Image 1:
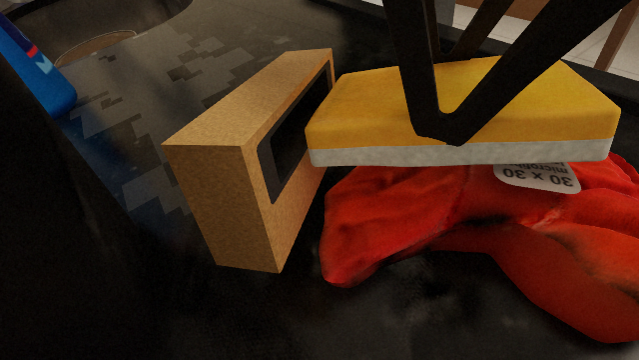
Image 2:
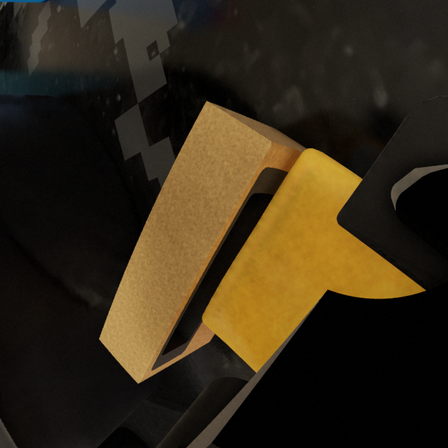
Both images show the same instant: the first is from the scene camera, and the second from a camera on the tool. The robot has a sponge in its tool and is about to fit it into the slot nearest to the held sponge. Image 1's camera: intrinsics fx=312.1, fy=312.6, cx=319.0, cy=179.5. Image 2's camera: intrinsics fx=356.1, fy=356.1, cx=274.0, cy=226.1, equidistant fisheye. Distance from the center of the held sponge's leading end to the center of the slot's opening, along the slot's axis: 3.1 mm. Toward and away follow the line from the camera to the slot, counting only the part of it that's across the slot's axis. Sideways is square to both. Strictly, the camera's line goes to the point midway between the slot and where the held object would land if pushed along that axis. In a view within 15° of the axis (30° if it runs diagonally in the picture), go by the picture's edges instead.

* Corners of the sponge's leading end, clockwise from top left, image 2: [303, 144], [322, 154], [224, 307], [197, 317]
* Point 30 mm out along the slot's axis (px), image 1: [374, 116]
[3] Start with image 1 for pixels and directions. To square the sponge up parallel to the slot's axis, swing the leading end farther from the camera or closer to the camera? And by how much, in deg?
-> 1.5° closer
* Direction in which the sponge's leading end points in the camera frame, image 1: [-0.95, 0.01, 0.32]
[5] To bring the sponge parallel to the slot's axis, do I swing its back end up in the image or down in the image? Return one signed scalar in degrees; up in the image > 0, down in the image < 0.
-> -3.5
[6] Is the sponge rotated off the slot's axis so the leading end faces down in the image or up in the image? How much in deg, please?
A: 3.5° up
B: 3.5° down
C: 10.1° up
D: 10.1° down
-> B
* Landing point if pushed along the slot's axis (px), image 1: [321, 114]
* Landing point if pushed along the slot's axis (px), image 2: [251, 233]
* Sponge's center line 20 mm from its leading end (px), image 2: [298, 271]
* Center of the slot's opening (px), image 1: [307, 117]
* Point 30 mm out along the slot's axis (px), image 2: [274, 332]
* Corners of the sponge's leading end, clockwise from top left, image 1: [340, 74], [344, 104], [310, 169], [300, 128]
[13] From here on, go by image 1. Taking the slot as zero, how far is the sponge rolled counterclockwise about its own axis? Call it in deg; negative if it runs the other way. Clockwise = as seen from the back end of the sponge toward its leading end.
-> -1.3
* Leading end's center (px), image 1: [327, 114]
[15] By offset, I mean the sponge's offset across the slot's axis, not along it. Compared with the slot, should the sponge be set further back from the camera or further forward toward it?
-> Further forward
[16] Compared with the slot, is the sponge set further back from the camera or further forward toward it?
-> Further back
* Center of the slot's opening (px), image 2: [214, 281]
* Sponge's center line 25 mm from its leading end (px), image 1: [376, 110]
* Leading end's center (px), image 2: [257, 238]
